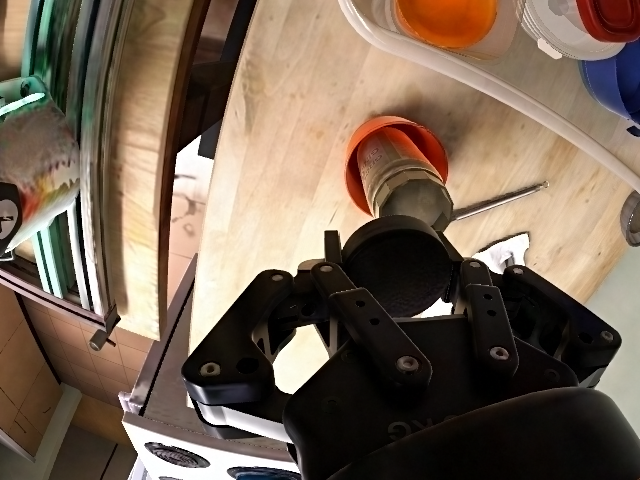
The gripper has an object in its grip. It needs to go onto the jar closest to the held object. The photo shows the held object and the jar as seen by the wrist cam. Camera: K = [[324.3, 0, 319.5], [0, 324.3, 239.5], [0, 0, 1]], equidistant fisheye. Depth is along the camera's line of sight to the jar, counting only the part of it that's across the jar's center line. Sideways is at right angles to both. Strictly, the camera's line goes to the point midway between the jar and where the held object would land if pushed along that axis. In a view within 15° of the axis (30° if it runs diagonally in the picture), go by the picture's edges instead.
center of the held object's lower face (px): (391, 262)
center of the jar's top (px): (416, 214)
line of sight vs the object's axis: 35°
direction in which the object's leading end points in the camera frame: [0.00, -0.48, 0.88]
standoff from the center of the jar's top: 32 mm
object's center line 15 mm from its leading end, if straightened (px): (397, 283)
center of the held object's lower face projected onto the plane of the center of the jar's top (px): (380, 226)
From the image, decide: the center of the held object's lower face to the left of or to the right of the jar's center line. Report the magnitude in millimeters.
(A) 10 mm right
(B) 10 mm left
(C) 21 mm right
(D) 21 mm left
D
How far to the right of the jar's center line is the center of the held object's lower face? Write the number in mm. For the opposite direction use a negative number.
-21
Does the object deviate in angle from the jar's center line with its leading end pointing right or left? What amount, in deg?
left, 2°
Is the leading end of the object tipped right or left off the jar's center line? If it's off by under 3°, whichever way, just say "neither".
neither
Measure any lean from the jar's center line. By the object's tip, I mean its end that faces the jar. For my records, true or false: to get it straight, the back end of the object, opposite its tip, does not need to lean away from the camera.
False
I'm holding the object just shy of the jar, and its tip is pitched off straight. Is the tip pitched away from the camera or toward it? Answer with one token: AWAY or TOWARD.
AWAY
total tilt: 4°
